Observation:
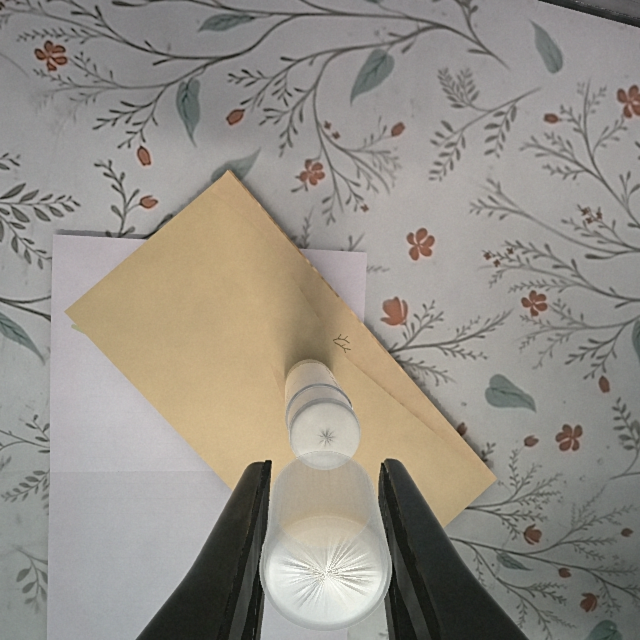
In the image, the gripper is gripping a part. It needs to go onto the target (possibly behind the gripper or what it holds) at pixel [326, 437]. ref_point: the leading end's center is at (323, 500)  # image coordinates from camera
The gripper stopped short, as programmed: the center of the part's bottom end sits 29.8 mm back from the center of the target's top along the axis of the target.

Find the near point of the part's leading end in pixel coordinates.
(310, 451)

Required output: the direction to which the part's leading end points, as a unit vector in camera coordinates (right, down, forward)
[-0.01, -0.14, 0.99]

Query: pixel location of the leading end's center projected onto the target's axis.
(337, 475)

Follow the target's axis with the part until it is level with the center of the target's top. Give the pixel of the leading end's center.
(314, 457)

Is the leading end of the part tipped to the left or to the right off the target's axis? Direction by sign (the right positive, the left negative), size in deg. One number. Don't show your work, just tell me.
5

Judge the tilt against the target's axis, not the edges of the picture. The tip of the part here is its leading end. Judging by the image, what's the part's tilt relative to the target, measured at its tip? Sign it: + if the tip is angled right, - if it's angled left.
5°

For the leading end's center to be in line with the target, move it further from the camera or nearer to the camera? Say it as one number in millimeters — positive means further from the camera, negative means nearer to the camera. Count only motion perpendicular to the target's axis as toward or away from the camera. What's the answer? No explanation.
-5

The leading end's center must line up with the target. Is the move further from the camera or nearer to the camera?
nearer

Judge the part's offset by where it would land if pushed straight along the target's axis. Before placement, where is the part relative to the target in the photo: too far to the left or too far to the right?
It's too far to the left.

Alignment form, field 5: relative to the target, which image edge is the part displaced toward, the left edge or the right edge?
Left edge

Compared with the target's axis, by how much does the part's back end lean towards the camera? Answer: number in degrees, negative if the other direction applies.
-4

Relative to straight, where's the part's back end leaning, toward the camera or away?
It's leaning away from the camera.
